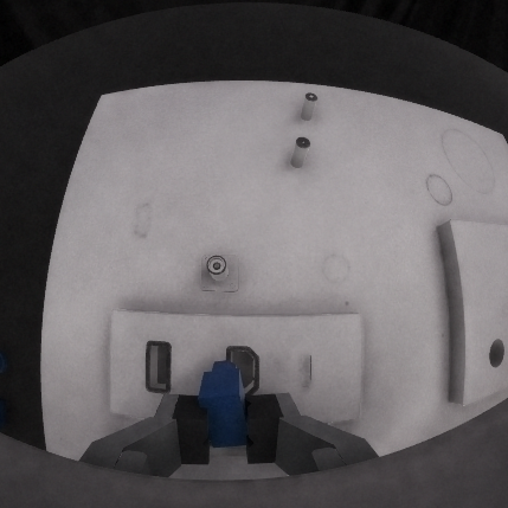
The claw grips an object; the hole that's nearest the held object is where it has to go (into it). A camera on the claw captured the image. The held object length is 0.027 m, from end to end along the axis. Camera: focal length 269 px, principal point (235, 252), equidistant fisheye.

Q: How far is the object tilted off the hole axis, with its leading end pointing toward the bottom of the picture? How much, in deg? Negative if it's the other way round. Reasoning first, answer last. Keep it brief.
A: Leading end at (228, 379)
20 mm back along its center line: (225, 410)
If it were straight, that would be at (225, 391)
The difference has a component of 20.2 px toward the bottom of the picture
At about 2.9 px/mm, that's 20.2 / 2.9 = 7.0 mm
Its back end leans asin(7.0 / 20) = 20° that way, so its leading end points toward the top of the picture
Answer: -20

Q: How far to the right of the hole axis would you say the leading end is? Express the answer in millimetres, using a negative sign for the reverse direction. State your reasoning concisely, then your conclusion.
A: Leading end at (228, 379), hole at (242, 373)
Gap along the axis ≈ 11.0 mm
Pushed straight in, it lands at (230, 375)
Its miss has a component of 12.5 px to the left
Scale that way ≈ 2.35 px/mm
Offset = 12.5 / 2.35 = 5.3 mm
Answer: -5.3

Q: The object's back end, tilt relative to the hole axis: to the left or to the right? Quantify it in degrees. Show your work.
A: Leading end at (228, 379)
20 mm back along its center line: (225, 410)
If it were straight, that would be at (225, 391)
The difference has a component of 1.1 px to the left
At about 3.16 px/mm, that's 1.1 / 3.16 = 0.3 mm
Its back end leans asin(0.3 / 20) = 1° that way, so its leading end points to the right
Answer: 1 degree left
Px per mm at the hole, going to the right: 2.4
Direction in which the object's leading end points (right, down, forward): [0.04, -0.07, 1.00]
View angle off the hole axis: 9 degrees
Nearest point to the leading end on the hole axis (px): (242, 377)
